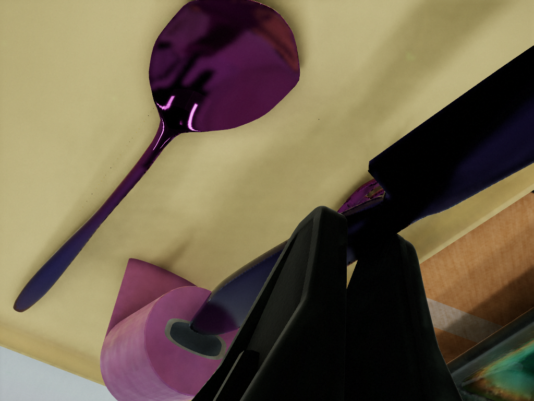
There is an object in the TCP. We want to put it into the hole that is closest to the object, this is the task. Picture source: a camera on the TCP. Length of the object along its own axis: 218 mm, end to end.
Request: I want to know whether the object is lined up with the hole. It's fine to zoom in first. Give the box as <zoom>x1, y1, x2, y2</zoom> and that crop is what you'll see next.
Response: <zoom>140, 221, 320, 401</zoom>
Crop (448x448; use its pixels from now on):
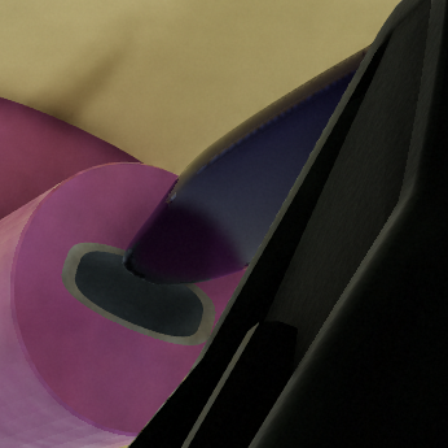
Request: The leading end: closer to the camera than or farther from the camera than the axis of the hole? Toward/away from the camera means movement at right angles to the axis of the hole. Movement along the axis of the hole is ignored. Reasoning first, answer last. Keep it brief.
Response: Leading end at (143, 269), hole at (140, 294)
Gap along the axis ≈ 5.2 mm
Pushed straight in, it lands at (126, 277)
Its miss has a component of 6.0 px closer to the camera
Scale that way ≈ 6.64 px/mm
Offset = 6.0 / 6.64 = 0.9 mm
So: Closer
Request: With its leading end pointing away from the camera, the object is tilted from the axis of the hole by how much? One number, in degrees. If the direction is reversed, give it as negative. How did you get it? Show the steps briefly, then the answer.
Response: If it were straight, the object would be seen about 29° from end-on
It's seen about 25° from end-on
Its back end leans 29 - 25 = 4° closer to the camera, so its leading end points farther from the camera
So: 4
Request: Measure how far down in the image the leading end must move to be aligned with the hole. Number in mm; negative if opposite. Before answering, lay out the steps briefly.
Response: Leading end at (143, 269), hole at (140, 294)
Gap along the axis ≈ 5.2 mm
Pushed straight in, it lands at (126, 277)
Its miss has a component of 20.7 px up in the image
Scale that way ≈ 7.51 px/mm
Offset = 20.7 / 7.51 = 2.8 mm
So: 2.8
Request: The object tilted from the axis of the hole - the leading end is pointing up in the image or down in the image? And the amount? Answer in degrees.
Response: Down, 3°
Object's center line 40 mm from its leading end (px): (275, 186)
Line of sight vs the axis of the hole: 28°
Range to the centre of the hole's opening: 22.0 cm
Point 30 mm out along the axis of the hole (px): (250, 245)
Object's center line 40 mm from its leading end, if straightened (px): (301, 196)
